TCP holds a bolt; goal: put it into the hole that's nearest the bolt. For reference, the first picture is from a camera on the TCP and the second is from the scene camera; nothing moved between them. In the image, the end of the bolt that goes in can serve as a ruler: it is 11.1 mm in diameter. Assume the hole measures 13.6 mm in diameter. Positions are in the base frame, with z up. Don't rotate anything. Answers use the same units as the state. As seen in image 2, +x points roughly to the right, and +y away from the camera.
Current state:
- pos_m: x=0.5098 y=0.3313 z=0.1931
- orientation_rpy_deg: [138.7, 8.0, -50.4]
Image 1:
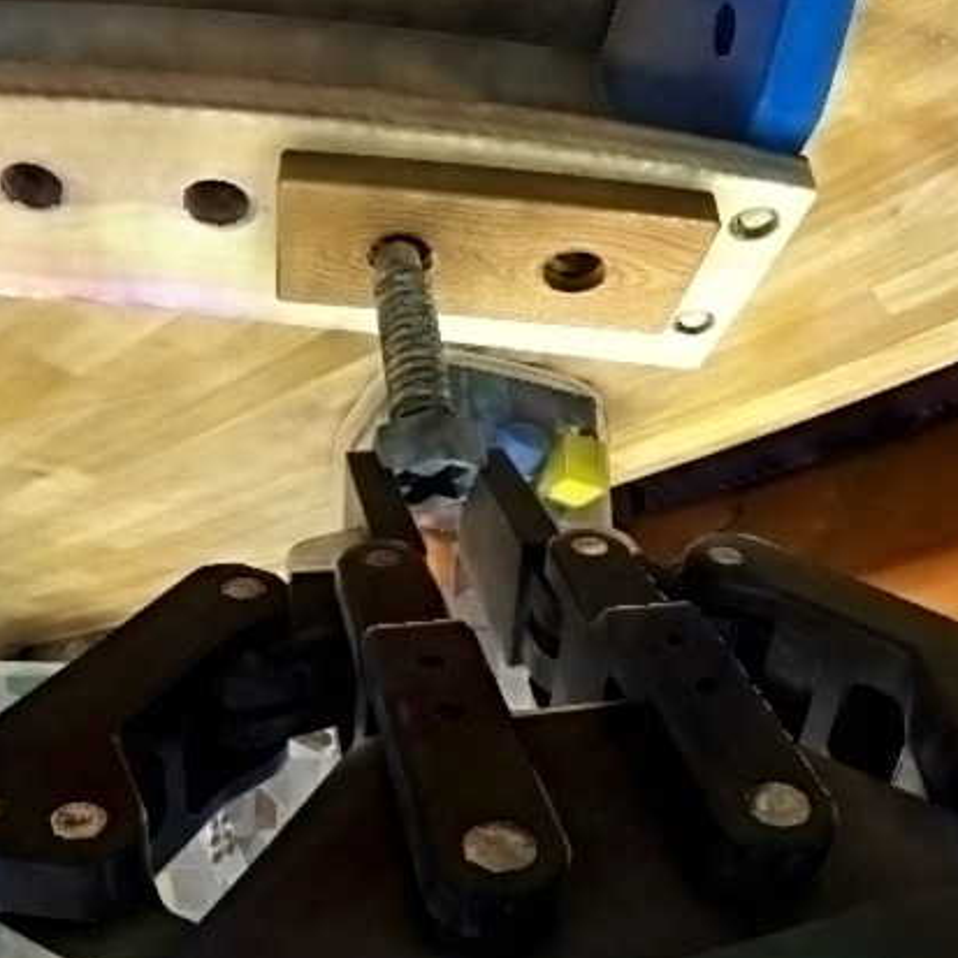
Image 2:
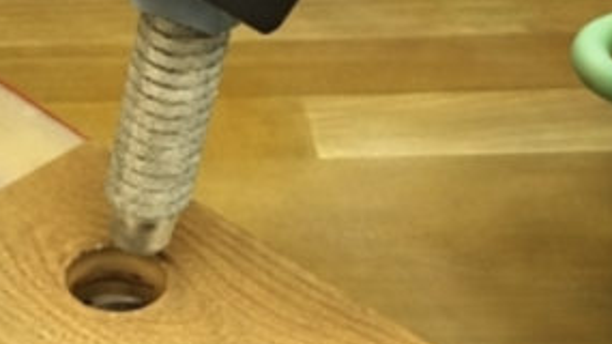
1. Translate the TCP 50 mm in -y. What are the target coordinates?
x=0.5098 y=0.2813 z=0.1931
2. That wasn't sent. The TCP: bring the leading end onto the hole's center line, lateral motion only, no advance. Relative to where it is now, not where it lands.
x=-0.0032 y=-0.0043 z=0.0000
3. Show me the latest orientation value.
[138.7, 8.0, -50.4]
